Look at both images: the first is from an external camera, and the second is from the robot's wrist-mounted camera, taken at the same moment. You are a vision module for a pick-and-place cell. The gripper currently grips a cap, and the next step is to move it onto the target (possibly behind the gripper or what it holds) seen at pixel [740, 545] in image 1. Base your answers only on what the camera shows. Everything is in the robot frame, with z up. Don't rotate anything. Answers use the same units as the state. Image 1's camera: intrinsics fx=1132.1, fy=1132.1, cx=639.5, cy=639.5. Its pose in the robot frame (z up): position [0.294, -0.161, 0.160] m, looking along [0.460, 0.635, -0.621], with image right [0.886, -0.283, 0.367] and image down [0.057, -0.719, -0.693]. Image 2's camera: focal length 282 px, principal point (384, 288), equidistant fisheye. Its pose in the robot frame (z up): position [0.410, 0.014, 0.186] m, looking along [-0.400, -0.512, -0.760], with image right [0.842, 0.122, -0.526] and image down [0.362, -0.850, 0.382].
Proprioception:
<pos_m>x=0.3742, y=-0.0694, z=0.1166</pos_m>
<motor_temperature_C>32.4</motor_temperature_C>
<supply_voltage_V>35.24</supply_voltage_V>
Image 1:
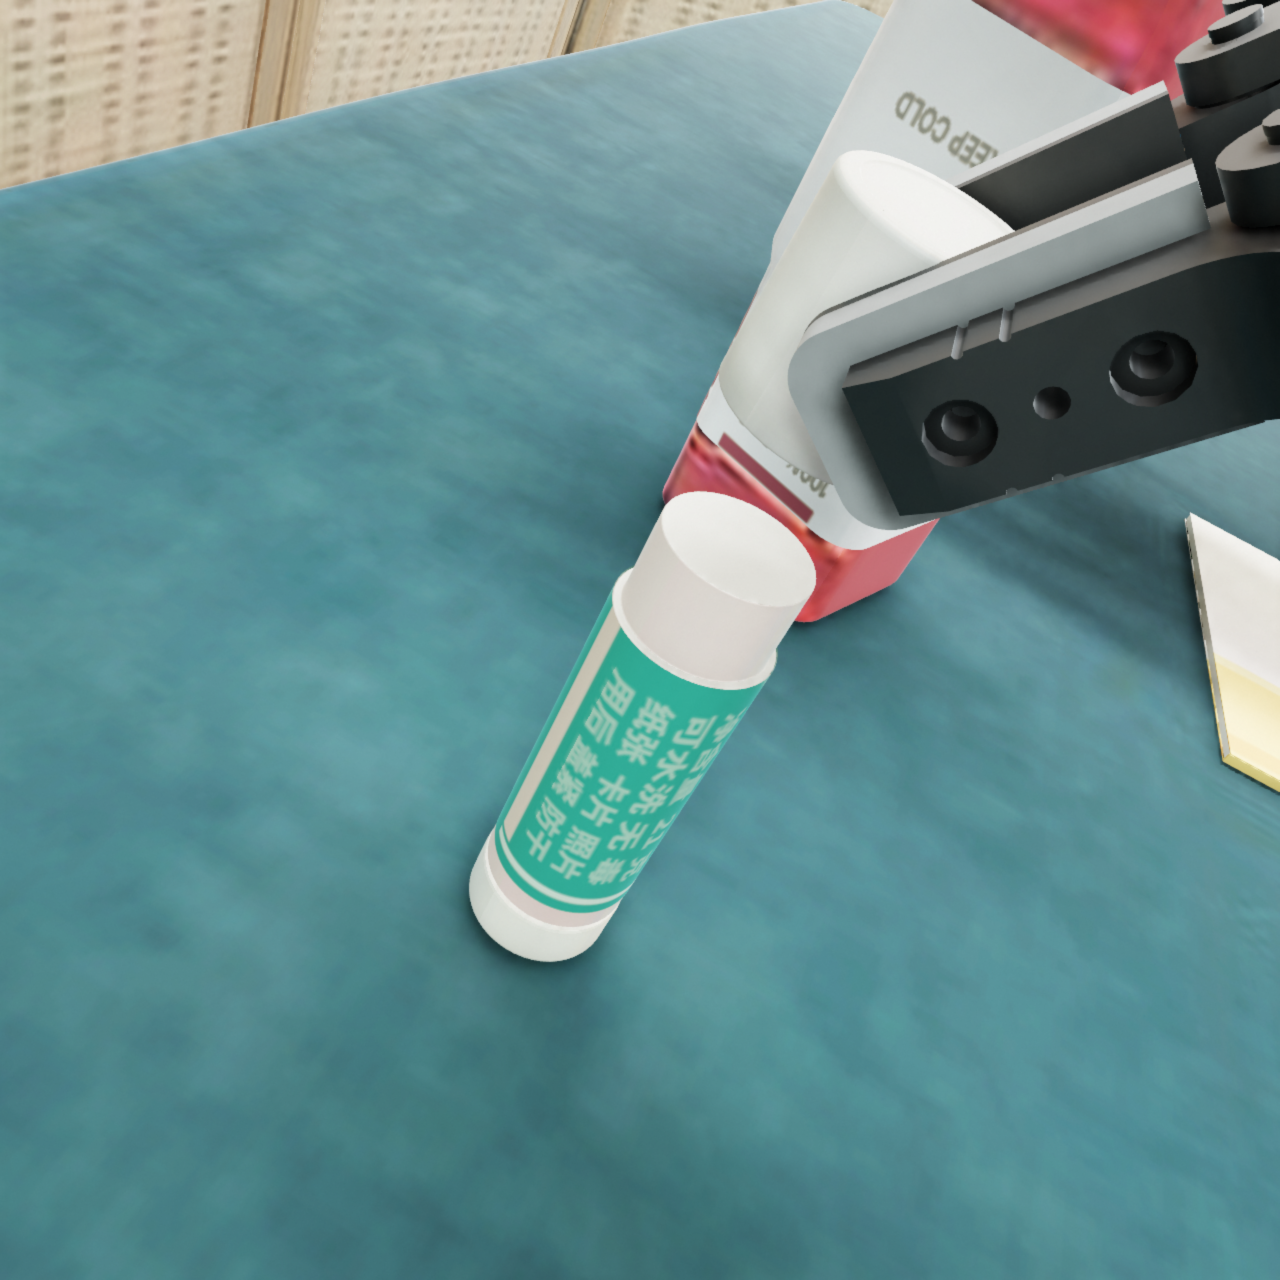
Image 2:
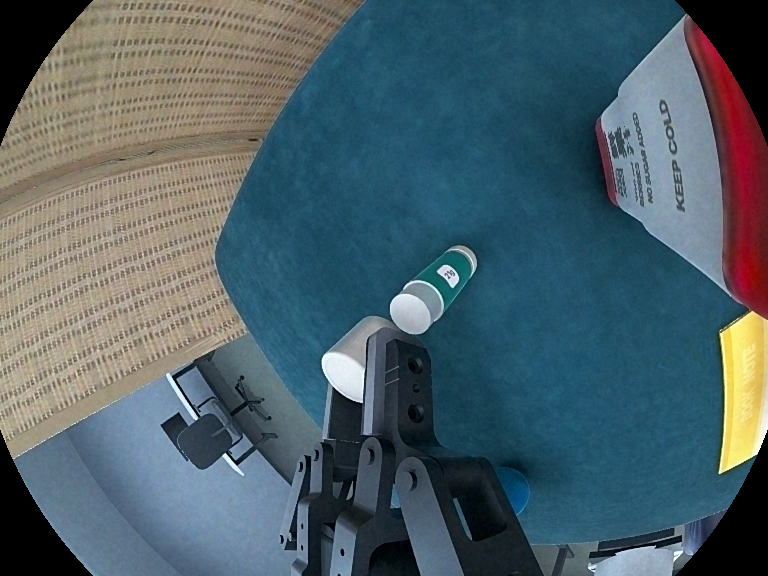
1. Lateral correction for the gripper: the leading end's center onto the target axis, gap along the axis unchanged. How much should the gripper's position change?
x=0.0015, y=0.0025, z=0.0000

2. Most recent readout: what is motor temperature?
32.4 C
